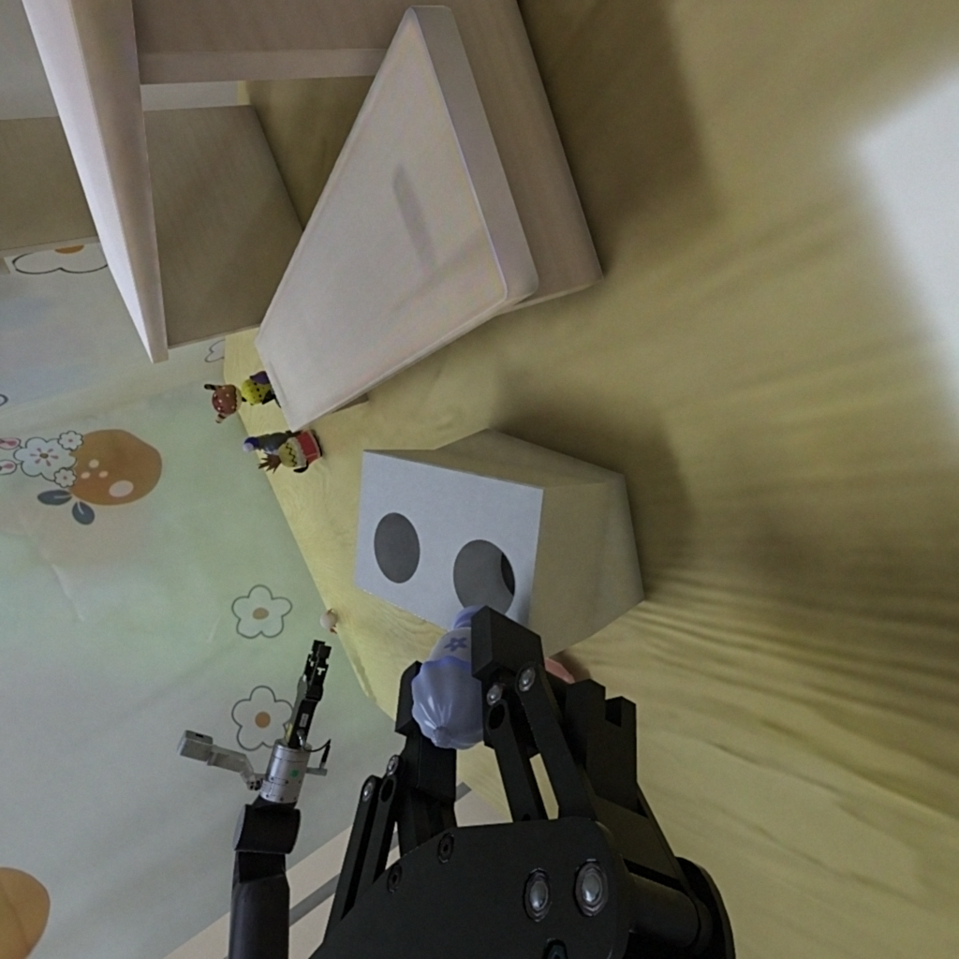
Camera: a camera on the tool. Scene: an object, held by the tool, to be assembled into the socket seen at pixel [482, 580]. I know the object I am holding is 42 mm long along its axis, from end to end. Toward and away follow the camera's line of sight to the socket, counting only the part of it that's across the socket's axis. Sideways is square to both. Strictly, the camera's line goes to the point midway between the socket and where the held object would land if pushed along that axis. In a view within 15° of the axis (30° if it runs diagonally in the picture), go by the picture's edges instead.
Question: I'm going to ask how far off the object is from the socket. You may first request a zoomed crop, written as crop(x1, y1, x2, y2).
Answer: crop(210, 430, 630, 850)
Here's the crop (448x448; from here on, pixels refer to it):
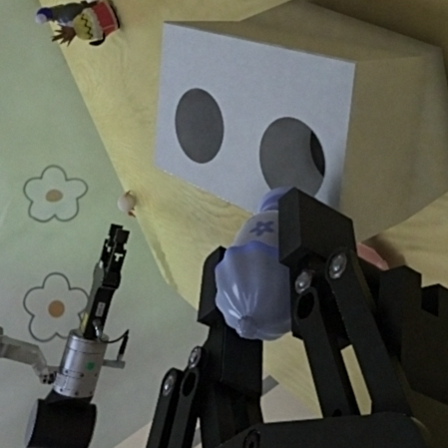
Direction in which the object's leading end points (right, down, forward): [0.26, -0.35, 0.90]
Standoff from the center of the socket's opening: 11.7 mm
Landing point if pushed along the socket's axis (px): [320, 206]
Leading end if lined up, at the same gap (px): [263, 167]
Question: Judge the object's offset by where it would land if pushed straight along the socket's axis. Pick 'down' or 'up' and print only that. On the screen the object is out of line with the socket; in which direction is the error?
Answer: down
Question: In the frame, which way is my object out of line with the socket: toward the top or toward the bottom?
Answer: bottom
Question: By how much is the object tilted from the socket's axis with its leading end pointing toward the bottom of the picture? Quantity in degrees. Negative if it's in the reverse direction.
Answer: -26
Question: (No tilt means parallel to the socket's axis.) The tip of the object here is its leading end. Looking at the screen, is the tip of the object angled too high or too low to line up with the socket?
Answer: Too high
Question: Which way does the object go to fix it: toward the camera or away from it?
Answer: Away from the camera, 5.8 mm.
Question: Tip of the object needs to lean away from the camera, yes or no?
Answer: No
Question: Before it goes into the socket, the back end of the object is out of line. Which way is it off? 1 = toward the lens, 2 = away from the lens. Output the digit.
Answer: 1
